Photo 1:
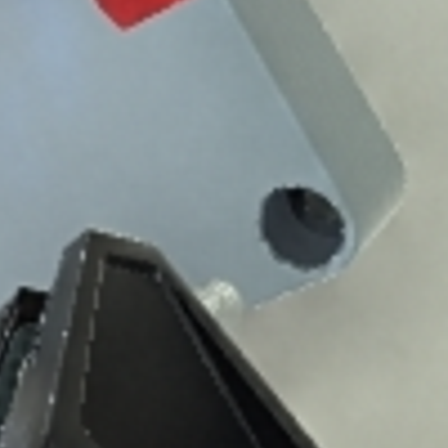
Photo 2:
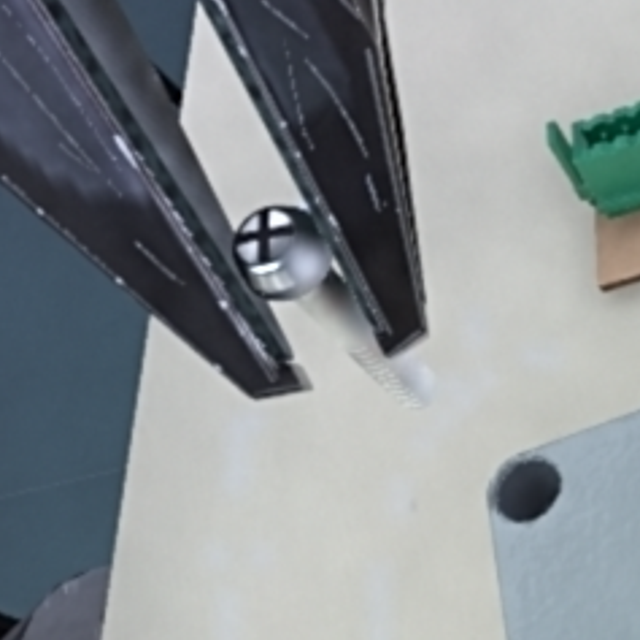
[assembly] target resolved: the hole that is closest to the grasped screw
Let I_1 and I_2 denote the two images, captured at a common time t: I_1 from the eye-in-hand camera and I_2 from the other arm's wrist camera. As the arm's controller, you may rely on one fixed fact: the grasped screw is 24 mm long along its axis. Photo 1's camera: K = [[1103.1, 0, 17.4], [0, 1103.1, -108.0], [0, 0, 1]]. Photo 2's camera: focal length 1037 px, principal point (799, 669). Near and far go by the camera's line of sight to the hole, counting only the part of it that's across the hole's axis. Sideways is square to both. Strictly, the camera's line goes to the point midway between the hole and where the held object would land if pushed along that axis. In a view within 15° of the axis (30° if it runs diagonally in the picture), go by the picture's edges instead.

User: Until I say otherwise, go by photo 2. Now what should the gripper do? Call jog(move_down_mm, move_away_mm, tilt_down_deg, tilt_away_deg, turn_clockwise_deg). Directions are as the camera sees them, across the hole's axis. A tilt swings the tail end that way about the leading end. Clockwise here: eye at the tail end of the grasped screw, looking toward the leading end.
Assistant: jog(0.0, 0.5, 2, 9, 0)
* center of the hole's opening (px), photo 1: (300, 228)
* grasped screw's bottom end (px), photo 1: (225, 302)
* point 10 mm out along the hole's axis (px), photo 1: (269, 262)
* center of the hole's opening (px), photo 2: (527, 488)
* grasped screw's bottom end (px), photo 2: (421, 393)
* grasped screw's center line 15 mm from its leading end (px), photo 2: (333, 304)
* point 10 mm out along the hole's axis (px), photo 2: (479, 445)
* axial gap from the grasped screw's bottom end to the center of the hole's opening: 20.6 mm
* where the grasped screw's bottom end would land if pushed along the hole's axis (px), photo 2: (529, 491)
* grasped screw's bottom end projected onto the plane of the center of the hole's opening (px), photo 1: (295, 224)
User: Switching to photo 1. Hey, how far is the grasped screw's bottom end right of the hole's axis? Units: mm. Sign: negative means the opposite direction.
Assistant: -0.4
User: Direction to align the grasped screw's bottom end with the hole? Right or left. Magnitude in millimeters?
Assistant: 0.4 mm right
